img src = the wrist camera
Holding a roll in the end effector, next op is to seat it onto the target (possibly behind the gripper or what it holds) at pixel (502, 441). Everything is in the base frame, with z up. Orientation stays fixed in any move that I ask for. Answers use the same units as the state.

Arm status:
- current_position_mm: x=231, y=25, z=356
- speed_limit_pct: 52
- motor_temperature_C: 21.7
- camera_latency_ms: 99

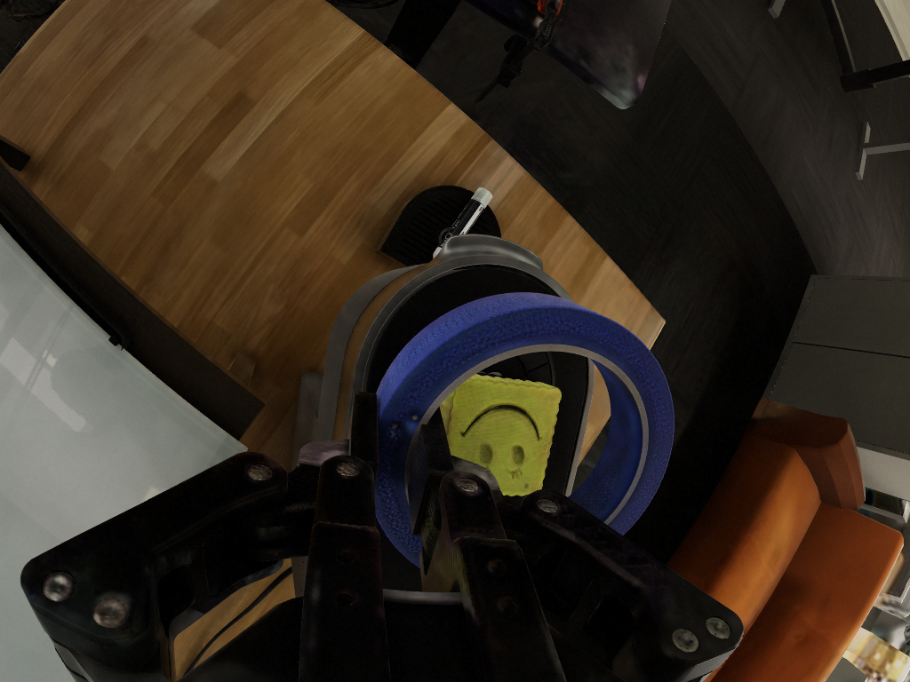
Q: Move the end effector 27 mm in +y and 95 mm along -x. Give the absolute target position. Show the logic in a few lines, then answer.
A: Now at x=231, y=25, z=356
Move by x=-95, y=27, z=0
x: 231 - 95 = 136
y: 25 + 27 = 52
z: 356 + 0 = 356
Answer: x=136, y=52, z=356

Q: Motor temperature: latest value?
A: 21.7 C

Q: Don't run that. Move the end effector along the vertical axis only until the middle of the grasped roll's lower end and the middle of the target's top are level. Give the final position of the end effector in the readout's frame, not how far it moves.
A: x=231, y=25, z=332
